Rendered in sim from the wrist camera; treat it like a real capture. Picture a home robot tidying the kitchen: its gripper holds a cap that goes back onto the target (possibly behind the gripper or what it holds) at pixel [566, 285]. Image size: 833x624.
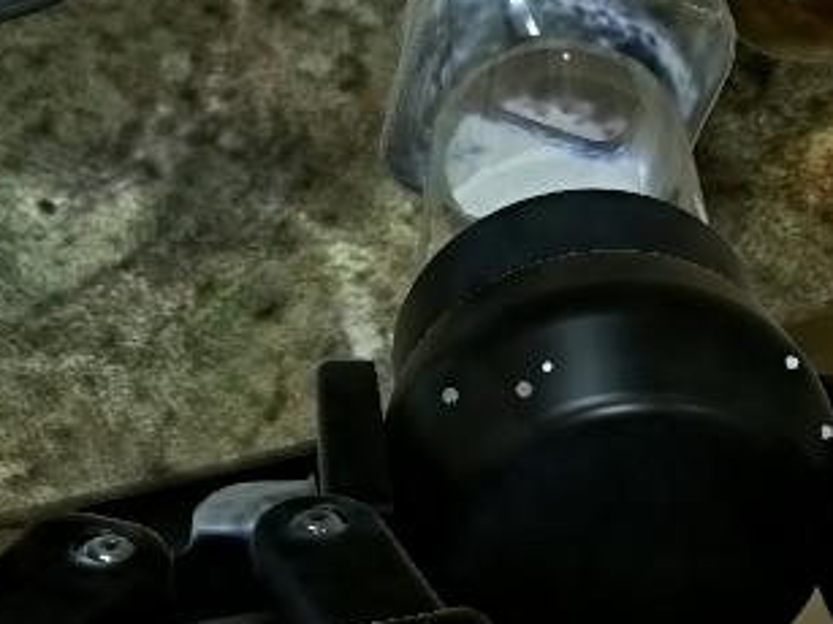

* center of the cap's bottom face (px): (578, 353)
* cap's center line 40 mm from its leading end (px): (623, 565)
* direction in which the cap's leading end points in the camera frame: [0.01, -0.45, 0.89]
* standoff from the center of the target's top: 27.1 mm
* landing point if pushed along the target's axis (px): (571, 243)
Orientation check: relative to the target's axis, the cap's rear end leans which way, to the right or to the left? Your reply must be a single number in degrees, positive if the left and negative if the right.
-5
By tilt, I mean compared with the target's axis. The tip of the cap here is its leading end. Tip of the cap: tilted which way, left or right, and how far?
5° to the left
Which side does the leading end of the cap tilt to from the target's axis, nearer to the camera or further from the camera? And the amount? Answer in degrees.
further, 1°
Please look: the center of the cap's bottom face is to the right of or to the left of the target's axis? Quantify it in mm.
right, 1.2 mm
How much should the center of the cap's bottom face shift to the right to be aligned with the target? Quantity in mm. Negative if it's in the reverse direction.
-1.2
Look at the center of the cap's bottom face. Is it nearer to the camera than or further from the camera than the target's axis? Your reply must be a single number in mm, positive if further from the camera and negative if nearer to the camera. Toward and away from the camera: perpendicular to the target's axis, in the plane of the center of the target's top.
-7.0
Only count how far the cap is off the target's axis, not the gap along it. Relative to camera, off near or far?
Near
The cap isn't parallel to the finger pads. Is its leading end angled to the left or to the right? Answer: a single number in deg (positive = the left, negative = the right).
0
